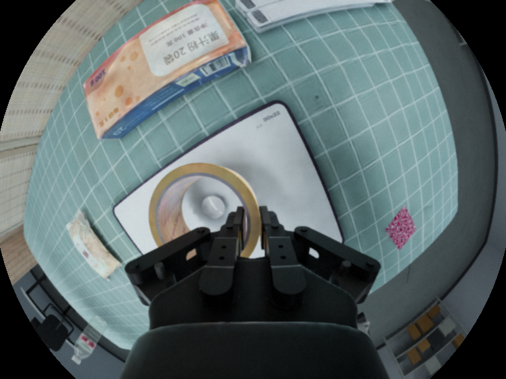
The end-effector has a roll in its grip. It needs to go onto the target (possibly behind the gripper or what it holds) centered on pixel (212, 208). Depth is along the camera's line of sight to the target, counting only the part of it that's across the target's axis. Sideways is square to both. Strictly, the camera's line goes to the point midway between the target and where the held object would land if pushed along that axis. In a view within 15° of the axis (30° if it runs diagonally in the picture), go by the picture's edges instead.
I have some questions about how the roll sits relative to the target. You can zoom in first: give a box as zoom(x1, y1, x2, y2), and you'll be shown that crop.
zoom(150, 140, 280, 270)
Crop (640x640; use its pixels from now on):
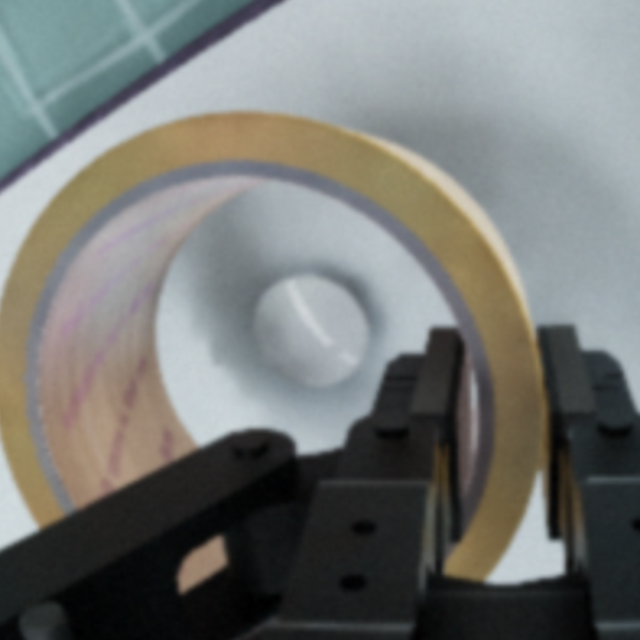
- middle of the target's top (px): [307, 336]
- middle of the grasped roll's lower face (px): [314, 346]
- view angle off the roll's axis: 16 degrees
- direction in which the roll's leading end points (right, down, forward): [-0.01, -0.08, 1.00]
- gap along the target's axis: 18.3 mm
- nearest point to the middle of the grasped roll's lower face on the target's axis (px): [290, 367]
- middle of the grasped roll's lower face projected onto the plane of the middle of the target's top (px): [329, 316]
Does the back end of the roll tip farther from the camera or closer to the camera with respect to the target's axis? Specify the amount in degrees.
10 degrees closer
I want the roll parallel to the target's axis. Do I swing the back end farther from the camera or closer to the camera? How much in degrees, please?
10 degrees farther
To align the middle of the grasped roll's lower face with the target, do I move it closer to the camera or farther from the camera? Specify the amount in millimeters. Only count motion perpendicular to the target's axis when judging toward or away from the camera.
7.6 mm farther
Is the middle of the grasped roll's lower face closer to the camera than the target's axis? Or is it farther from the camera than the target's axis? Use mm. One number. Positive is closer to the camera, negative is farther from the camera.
+7.6
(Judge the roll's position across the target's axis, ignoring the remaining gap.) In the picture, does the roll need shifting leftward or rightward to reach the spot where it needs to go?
It needs shifting leftward.
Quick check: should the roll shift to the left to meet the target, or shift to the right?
It should shift to the left.
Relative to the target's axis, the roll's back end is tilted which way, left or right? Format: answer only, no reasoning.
left
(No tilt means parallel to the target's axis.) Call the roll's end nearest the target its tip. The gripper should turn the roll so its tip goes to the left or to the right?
So the tip goes to the left.
